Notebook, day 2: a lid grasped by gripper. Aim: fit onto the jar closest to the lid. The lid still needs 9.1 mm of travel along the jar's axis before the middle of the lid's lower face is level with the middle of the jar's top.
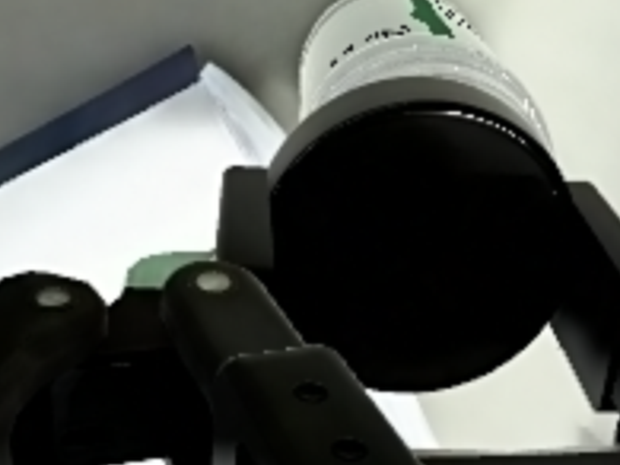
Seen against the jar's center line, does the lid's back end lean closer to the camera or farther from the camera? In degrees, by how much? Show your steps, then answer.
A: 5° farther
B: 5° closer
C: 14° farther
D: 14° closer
Leading end at (409, 223)
10 mm back along its center line: (417, 250)
If it were straight, that would be at (415, 246)
The difference has a component of 4.8 px farther from the camera
At about 6.03 px/mm, that's 4.8 / 6.03 = 0.8 mm
Its back end leans asin(0.8 / 10) = 5° that way, so its leading end points closer to the camera
So: A
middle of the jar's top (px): (434, 198)
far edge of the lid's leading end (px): (446, 348)
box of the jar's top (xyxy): [309, 75, 556, 313]
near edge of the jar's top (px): (399, 80)
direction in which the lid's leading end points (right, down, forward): [0.02, -0.29, 0.96]
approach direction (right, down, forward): [0.06, -0.22, 0.97]
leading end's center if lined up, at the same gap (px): (441, 217)
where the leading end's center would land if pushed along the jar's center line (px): (405, 204)
